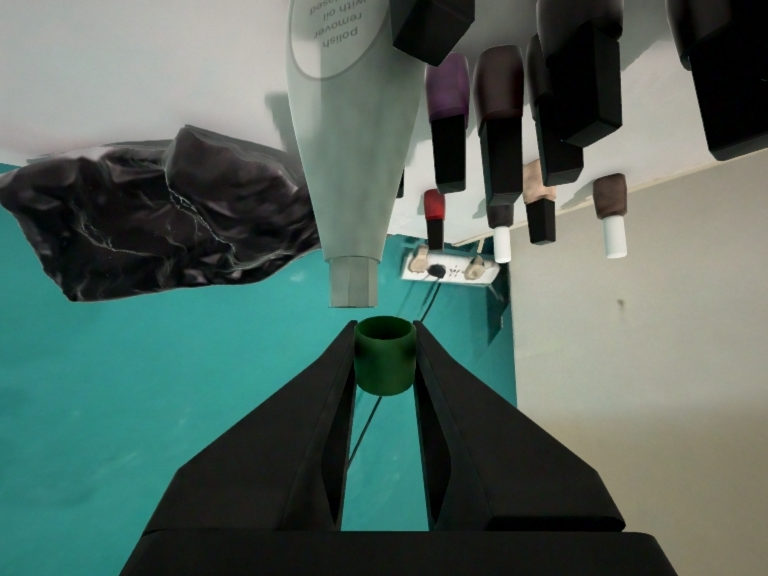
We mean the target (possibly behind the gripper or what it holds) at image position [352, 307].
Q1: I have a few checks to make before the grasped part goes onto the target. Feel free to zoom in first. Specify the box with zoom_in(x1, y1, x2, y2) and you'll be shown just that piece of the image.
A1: zoom_in(300, 240, 490, 430)
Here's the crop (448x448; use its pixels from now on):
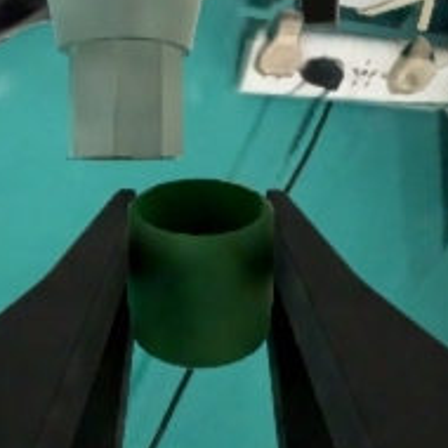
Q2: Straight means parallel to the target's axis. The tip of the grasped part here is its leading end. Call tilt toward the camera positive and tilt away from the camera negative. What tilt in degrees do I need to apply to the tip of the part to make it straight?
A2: -25°
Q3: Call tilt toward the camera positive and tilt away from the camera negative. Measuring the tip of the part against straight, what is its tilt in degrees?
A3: +25°
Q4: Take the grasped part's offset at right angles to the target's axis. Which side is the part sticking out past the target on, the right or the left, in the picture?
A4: right
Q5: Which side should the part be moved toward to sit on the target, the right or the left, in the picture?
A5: left
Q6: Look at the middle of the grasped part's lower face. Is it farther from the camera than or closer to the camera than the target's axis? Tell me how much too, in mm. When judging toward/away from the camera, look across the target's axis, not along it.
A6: Unclear from this view: probably between 17 mm closer and 4 mm farther. I'd look again from closer, or from another side.
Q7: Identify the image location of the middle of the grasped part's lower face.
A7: (200, 204)
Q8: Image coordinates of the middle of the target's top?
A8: (124, 158)
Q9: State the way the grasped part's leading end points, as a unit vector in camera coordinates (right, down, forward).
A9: [0.00, -0.95, -0.31]
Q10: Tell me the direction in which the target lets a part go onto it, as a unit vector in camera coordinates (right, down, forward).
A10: [-0.01, -0.99, 0.12]
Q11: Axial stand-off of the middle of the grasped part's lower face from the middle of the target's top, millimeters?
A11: 7 mm
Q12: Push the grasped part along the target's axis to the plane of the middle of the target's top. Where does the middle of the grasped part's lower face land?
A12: (199, 157)
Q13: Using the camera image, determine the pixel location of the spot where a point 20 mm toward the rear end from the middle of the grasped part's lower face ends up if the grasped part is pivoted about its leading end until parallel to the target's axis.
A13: (201, 339)
